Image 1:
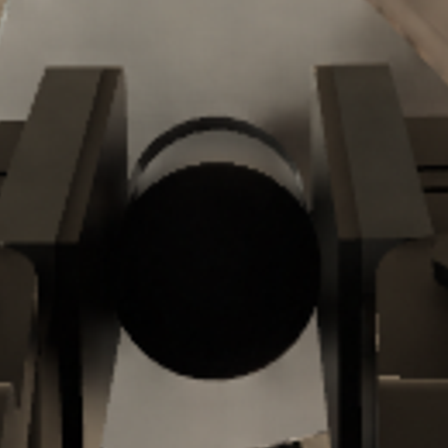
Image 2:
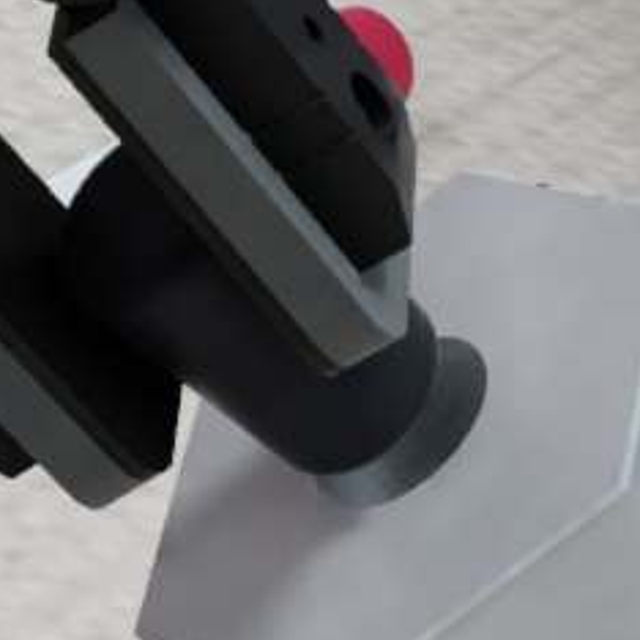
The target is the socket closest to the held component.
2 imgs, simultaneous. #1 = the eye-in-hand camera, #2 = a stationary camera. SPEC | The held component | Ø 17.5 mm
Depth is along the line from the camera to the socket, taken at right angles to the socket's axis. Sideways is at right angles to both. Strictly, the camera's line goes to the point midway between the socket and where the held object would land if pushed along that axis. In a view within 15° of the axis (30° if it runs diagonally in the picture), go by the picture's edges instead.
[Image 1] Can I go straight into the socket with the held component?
Not yet. Swing the held component's back end 10° further from the camera, pivoting on its leading end. Then slide it straight in.
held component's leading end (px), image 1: (217, 218)
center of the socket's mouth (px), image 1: (215, 204)
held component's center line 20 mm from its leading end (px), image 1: (216, 251)
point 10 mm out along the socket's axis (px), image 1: (212, 237)
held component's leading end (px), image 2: (363, 391)
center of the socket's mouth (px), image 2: (399, 422)
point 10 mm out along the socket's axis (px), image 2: (331, 352)
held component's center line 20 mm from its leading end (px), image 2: (221, 278)
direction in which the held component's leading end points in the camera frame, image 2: [0.59, 0.46, 0.67]
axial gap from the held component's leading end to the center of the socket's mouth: 4.9 mm
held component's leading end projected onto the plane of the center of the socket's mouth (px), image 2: (396, 425)
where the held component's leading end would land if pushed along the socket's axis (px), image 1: (218, 203)
